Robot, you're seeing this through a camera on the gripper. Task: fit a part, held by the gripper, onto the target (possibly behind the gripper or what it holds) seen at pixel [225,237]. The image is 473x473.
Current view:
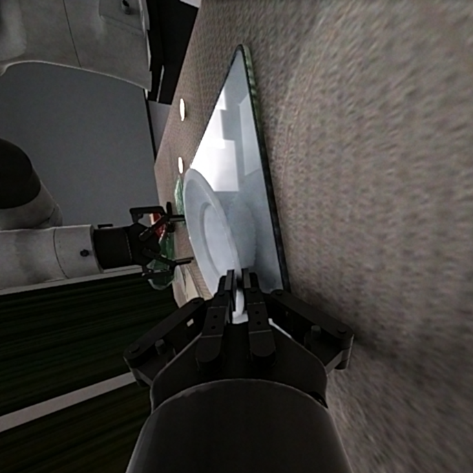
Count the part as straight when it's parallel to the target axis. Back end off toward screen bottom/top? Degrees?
Toward screen bottom, 8°
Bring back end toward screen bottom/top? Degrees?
Toward screen top, 8°
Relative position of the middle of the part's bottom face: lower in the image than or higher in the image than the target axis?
Lower
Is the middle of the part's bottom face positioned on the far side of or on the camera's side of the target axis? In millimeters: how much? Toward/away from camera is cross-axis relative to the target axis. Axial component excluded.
Unclear from this view: somewhere between 18 mm to the camera's side and 3 mm to the camera's side. I'd look again from closer, or from another side.
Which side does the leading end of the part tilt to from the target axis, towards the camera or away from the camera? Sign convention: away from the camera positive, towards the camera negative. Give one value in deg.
-2
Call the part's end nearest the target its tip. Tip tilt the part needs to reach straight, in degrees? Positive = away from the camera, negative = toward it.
+2°
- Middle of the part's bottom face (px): (219, 247)
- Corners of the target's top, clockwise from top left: (241, 41), (301, 380), (218, 326), (190, 169)
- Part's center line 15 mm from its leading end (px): (208, 250)
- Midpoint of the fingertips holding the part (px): (239, 281)
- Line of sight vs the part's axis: 72°
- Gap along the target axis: 14 mm
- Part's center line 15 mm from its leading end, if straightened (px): (207, 248)
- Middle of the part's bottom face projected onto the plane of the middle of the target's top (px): (229, 245)
